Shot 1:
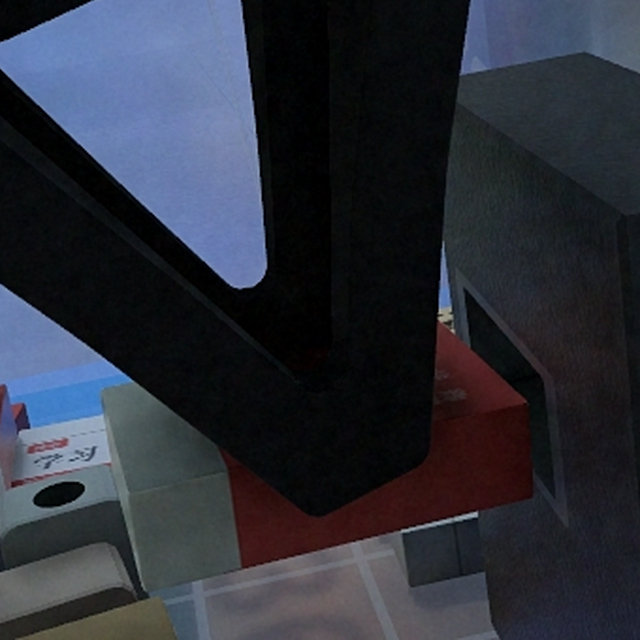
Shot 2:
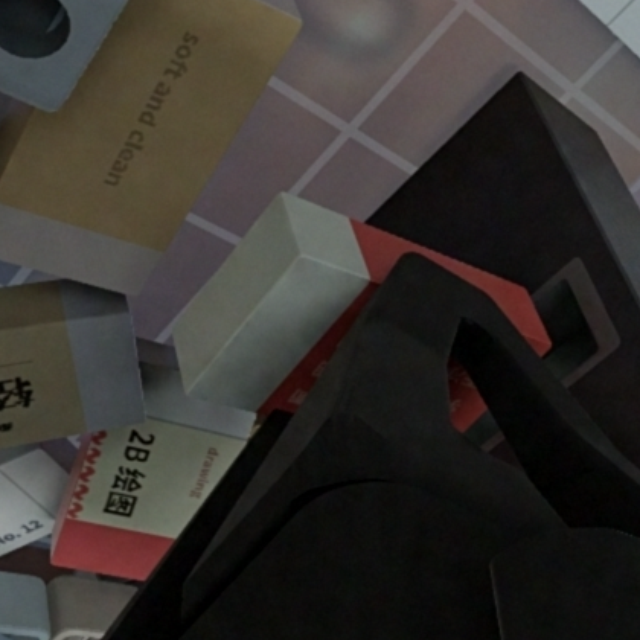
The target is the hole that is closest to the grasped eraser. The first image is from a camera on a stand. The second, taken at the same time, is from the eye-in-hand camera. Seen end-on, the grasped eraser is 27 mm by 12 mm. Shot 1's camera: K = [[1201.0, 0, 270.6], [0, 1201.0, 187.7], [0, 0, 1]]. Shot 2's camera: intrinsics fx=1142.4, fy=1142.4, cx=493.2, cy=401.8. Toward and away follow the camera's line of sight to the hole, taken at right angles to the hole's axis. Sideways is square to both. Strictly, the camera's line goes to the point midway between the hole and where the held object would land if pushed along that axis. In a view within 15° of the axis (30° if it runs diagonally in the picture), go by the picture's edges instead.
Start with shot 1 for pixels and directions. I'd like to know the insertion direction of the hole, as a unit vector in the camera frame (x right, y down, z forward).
[0.98, -0.19, 0.09]

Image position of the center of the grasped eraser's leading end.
(483, 400)

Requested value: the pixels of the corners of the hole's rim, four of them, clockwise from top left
(462, 285), (543, 379), (556, 502), (475, 388)

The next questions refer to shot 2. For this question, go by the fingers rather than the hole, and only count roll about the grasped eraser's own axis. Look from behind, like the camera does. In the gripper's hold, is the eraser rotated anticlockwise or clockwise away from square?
It's rotated clockwise by 1.6 degrees.

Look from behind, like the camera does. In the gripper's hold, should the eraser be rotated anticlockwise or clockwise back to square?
It should be rotated anticlockwise by 1.6 degrees.

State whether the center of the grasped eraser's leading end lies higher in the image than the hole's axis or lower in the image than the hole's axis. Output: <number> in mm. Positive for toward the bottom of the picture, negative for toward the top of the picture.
1.9

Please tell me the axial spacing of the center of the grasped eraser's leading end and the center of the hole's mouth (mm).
3.6 mm

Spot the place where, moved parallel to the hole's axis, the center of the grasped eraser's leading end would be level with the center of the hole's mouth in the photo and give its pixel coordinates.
(497, 381)

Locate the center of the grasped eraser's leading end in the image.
(482, 373)

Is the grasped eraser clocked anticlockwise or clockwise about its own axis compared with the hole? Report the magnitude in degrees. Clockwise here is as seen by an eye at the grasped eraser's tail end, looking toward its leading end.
0.0°

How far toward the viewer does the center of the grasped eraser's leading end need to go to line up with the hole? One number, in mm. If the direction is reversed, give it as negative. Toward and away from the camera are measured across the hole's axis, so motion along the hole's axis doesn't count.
1.4

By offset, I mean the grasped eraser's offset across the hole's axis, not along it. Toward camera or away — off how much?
1.4 mm away from the camera.

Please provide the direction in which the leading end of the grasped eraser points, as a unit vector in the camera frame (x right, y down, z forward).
[0.71, 0.21, 0.68]

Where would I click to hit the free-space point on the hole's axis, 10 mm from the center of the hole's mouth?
(465, 351)

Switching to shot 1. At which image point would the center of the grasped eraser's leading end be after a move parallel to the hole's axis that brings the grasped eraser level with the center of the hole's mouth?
(512, 394)

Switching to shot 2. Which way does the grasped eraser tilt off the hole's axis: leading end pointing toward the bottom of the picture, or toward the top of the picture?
Up

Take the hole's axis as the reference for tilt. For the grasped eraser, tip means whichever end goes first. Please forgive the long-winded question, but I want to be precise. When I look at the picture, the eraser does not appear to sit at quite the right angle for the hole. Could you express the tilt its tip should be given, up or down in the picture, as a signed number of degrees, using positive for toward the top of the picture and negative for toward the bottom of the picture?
-6.6°

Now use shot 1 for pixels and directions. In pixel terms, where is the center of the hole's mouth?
(505, 384)

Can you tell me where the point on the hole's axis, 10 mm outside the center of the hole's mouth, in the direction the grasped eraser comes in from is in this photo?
(426, 401)

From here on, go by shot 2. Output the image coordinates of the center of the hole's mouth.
(509, 373)

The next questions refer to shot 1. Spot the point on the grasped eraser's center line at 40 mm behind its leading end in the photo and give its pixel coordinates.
(154, 475)

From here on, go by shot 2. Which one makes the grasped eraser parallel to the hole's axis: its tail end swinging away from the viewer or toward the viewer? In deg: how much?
Toward, 1.2°
